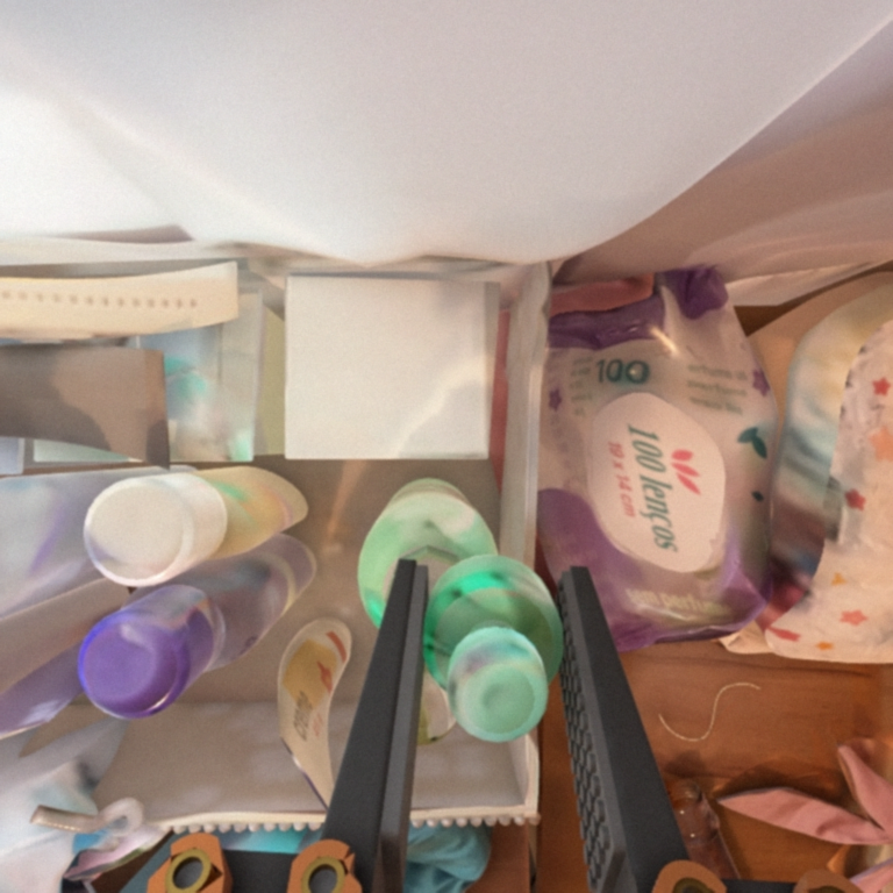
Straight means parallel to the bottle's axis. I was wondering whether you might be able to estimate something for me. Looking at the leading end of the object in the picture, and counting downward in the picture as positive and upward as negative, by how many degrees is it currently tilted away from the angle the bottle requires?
-4.1°

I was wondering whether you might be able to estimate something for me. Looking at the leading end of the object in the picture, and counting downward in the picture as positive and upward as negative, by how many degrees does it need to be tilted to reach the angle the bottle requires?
+4.1°

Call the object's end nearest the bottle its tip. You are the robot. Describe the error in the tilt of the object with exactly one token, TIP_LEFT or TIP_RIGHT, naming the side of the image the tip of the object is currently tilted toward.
TIP_RIGHT

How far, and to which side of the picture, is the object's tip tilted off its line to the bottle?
4.1° to the right

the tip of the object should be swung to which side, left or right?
left

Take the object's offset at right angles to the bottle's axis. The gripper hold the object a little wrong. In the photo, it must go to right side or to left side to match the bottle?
Left side

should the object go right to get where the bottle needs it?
no

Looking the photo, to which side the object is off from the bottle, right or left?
Right

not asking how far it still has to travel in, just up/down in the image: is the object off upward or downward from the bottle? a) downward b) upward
b

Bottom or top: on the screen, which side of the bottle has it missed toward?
top

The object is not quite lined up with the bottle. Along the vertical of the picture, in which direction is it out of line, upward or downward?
Upward
